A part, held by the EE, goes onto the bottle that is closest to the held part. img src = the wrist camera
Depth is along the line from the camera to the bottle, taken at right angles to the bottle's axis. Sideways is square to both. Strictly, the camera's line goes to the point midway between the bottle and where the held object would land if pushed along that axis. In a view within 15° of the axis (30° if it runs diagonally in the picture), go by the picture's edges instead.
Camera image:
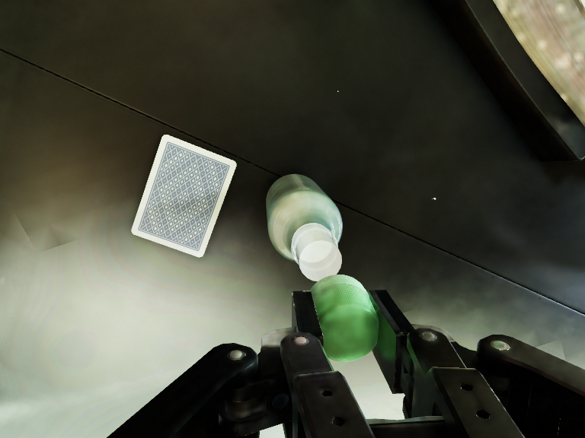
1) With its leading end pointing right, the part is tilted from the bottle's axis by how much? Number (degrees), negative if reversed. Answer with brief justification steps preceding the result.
Leading end at [336, 301]
20 mm back along its center line: [345, 330]
If it were straight, that would be at [346, 324]
The difference has a component of 2.8 px left
At about 2.76 px/mm, that's 2.8 / 2.76 = 1.0 mm
Its rear end leans asin(1.0 / 20) = 3° that way, so its leading end points right
Answer: +3

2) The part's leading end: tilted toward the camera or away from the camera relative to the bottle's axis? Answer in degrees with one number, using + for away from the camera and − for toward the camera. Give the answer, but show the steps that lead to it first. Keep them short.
If it were straight, the part would be seen about 26° from end-on
It's seen about 33° from end-on
Its rear end leans 33 - 26 = 7° away from the camera, so its leading end points toward the camera
Answer: -7

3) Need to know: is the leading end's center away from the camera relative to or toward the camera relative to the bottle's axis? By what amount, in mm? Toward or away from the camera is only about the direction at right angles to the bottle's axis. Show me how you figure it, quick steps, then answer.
Leading end at [336, 301], bottle at [320, 261]
Gap along the axis ≈ 33.3 mm
Pushed straight on, it lands at [324, 273]
Its miss has a component of 12.6 px away from the camera
Scale that way ≈ 1.95 px/mm
Offset = 12.6 / 1.95 = 6.5 mm
Answer: Away, 6.5 mm
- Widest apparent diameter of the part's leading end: 61 px
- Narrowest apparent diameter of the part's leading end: 53 px
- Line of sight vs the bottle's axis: 20°
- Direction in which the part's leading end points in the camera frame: [-0.07, -0.34, 0.94]
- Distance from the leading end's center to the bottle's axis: 6.5 mm
